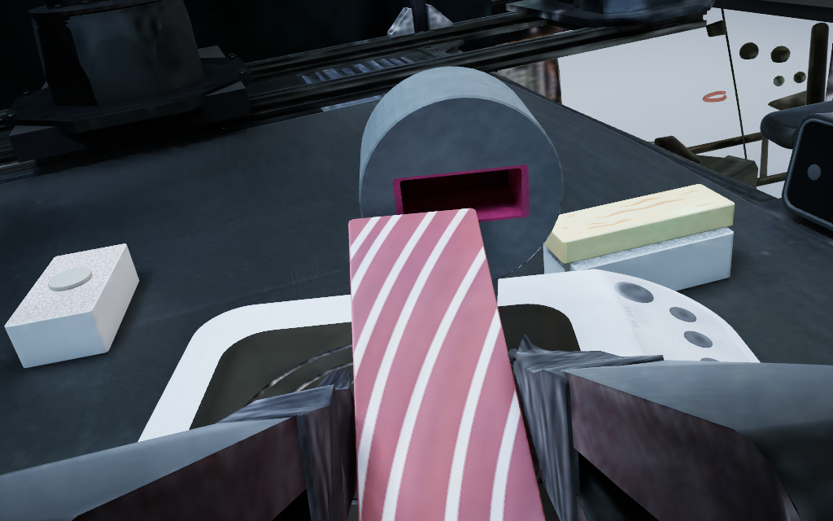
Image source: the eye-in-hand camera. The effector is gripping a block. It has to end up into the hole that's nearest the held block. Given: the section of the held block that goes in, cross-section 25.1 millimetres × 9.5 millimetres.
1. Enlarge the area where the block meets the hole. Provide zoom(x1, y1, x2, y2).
zoom(140, 31, 630, 521)
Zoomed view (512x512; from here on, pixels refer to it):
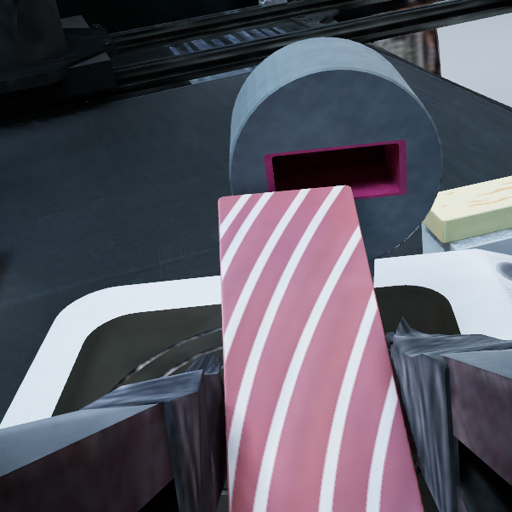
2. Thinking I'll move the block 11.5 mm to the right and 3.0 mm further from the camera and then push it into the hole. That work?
Not yet. Tilt the block's back end 17° nearer to the camera, pivoting on its leading end. Then make that move, and push it straight in.
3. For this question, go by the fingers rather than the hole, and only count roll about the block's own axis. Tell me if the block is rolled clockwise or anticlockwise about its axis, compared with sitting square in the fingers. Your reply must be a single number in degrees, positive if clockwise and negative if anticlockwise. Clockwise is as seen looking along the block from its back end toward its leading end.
3
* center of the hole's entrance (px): (336, 174)
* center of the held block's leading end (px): (285, 207)
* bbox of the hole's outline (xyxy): [271, 143, 400, 205]
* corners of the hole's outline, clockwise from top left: (271, 156), (398, 143), (400, 192), (276, 205)
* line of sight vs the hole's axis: 23°
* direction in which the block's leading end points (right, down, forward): [-0.09, -0.68, 0.72]
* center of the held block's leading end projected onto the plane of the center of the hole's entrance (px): (281, 173)
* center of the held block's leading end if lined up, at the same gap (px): (347, 208)
